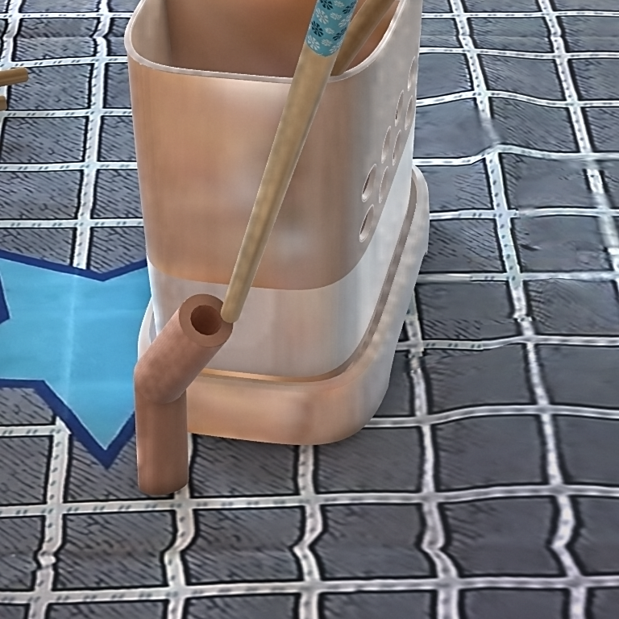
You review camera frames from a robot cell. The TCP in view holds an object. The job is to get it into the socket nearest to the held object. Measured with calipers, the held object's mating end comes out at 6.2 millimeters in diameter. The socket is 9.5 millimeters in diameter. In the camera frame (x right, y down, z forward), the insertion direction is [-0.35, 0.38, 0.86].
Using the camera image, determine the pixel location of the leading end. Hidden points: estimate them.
(229,315)

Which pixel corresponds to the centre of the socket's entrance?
(206,320)

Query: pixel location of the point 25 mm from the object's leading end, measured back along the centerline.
(241,280)

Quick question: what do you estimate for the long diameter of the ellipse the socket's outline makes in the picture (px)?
33

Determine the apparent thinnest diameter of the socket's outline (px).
28

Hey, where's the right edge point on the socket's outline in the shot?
(222,322)

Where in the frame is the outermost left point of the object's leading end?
(220,314)

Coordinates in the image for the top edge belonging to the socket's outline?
(206,304)

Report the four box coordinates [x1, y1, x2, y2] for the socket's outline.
[190, 305, 221, 335]

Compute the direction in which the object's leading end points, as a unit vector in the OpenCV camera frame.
[-0.17, 0.40, 0.90]

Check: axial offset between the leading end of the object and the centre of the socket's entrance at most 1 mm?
yes

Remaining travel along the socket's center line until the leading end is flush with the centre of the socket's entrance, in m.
0.0009 m

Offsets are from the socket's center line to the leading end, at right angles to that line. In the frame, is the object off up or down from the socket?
up

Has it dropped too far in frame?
No

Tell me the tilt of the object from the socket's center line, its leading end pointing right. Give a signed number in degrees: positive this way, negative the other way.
10

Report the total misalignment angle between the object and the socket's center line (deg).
10
